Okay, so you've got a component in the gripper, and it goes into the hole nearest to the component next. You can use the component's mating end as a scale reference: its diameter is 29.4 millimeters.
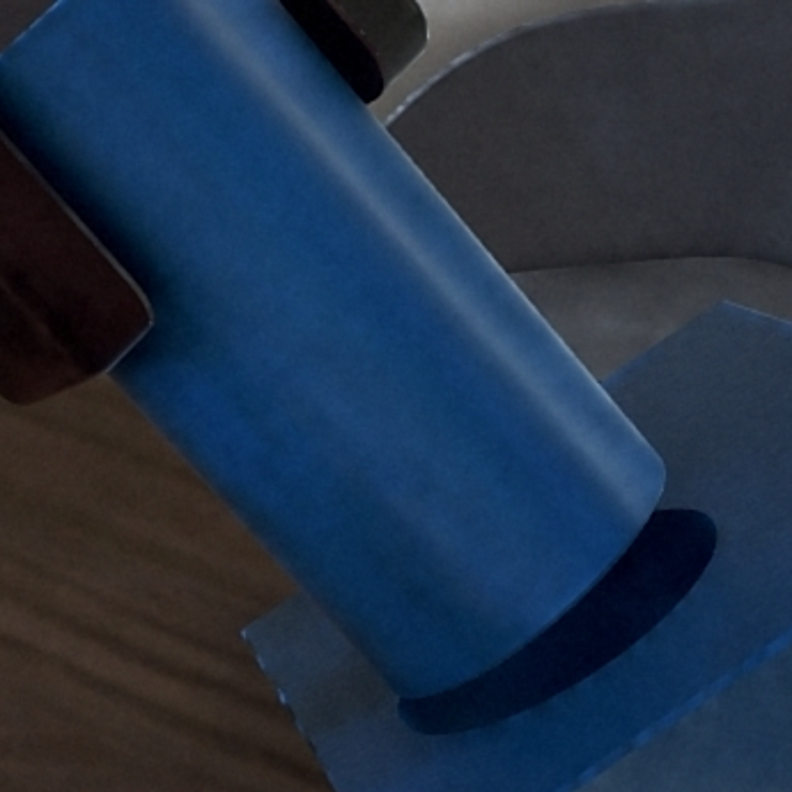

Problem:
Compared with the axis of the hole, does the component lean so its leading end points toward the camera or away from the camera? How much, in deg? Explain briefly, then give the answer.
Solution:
If it were straight, the component would be seen about 71° from end-on
It's seen about 73° from end-on
Its back end leans 73 - 71 = 2° away from the camera, so its leading end points toward the camera
Final answer: Toward, 2°

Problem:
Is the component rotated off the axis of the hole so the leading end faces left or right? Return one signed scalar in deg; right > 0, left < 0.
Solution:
8
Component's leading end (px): (527, 577)
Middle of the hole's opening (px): (554, 618)
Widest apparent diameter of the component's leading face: 355 px
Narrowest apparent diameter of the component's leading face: 101 px
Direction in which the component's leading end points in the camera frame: [0.65, 0.72, 0.25]
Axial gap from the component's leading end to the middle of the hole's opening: 4.6 mm
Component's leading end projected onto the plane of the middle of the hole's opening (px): (555, 620)
